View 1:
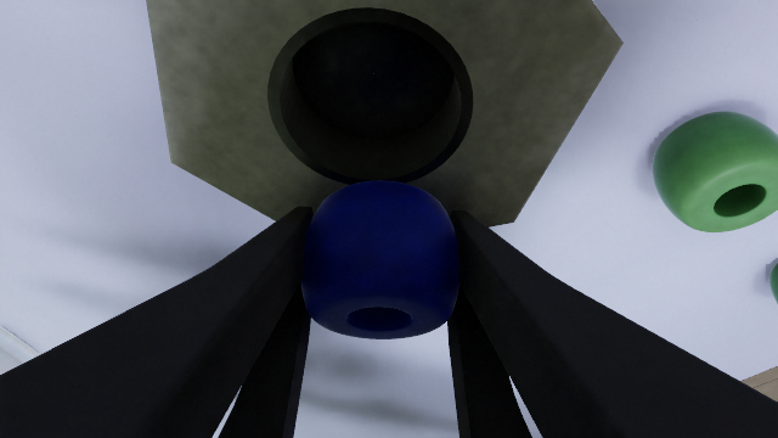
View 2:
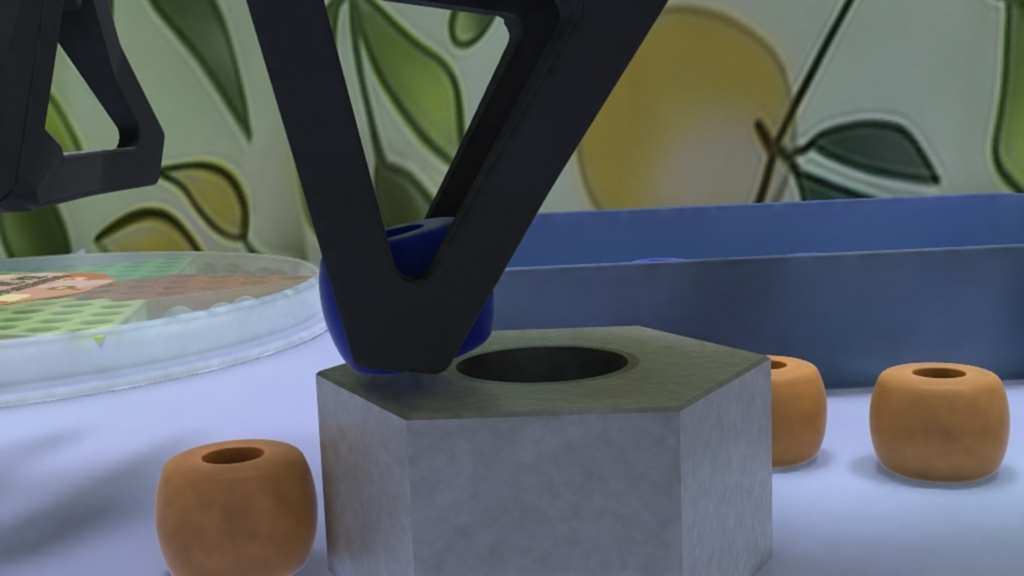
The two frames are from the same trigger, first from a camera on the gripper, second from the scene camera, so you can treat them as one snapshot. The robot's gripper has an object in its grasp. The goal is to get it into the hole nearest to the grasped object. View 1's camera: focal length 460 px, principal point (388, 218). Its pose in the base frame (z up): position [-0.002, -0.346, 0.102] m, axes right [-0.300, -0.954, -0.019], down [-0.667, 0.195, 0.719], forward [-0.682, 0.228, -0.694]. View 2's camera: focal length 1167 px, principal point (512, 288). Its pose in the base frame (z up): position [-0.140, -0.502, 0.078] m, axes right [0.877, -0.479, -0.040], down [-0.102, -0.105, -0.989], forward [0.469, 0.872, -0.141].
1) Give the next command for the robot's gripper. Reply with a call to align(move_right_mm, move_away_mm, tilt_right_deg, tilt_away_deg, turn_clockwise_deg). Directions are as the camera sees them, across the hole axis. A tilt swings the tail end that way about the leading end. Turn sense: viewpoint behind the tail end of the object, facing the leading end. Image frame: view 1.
align(-3.2, -20.6, -1, -11, 0)
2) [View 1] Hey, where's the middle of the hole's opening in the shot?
(370, 111)
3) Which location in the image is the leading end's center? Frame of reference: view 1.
(382, 214)
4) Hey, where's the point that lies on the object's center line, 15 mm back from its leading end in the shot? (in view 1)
(380, 286)
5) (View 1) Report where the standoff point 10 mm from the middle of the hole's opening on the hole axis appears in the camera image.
(367, 148)
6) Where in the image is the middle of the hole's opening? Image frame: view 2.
(541, 363)
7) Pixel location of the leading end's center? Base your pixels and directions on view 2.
(422, 354)
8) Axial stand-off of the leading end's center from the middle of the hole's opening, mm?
3.5 mm
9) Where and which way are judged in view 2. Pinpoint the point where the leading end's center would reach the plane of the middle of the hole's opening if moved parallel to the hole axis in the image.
(423, 375)
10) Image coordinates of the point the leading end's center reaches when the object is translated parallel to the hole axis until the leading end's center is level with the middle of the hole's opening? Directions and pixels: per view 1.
(382, 202)
